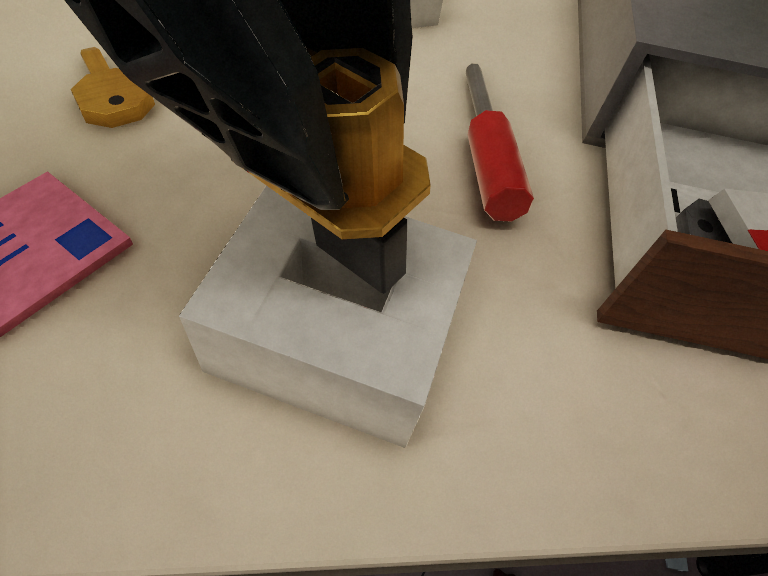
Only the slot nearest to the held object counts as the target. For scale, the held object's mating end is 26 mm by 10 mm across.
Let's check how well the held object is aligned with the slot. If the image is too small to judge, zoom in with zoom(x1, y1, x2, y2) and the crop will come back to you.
zoom(230, 0, 630, 400)
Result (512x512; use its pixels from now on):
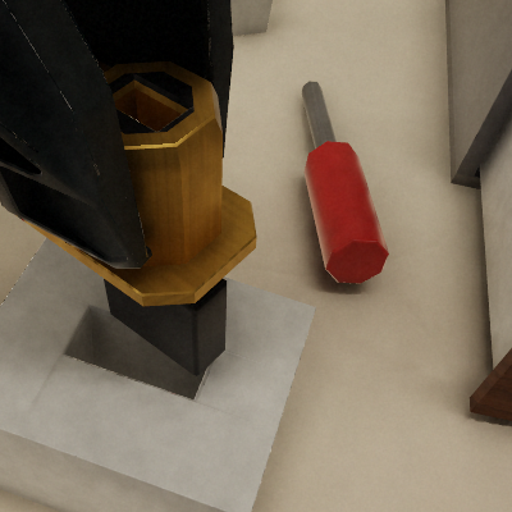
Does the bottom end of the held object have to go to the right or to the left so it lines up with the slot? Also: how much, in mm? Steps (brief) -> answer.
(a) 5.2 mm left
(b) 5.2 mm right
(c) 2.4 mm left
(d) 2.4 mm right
Lower end at (167, 331), slot at (141, 351)
Gap along the axis ≈ 3.2 mm
Pushed straight in, it lands at (166, 340)
Its miss has a component of 23.9 px to the right
Scale that way ≈ 4.61 px/mm
Offset = 23.9 / 4.61 = 5.2 mm
Final answer: a
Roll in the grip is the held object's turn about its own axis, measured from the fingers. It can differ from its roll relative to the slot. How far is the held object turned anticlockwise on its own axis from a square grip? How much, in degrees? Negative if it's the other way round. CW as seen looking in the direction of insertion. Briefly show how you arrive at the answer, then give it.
Across its lower end, its midline runs from (151, 346) to (182, 317)
Square in the fingers, that would run from (155, 348) to (178, 315)
So it's rolled about 14° clockwise
Final answer: -14
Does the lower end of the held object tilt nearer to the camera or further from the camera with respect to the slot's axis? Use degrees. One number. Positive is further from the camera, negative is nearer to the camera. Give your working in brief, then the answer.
If it were straight, the held object would be seen about 37° from end-on
It's seen about 36° from end-on
Its top leans 37 - 36 = 1° nearer to the camera, so its lower end points further from the camera
Final answer: 1
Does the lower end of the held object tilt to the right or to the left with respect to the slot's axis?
Right
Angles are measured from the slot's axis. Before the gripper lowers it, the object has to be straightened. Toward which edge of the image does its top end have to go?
Right
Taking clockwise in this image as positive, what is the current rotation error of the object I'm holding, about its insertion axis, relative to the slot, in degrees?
+22°
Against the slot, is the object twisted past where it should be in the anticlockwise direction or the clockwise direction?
clockwise
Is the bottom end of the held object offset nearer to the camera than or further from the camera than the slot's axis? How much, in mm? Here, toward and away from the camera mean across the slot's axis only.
Further, 3.5 mm
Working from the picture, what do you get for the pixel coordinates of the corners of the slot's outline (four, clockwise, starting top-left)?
(89, 306), (216, 349), (195, 400), (62, 353)
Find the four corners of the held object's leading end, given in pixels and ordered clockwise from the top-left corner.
(108, 314), (139, 287), (228, 349), (196, 380)
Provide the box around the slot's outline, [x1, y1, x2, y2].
[62, 306, 216, 400]
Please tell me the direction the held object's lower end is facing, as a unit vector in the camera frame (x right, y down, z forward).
[0.02, 0.54, 0.84]
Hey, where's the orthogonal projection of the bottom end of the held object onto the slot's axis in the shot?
(141, 342)
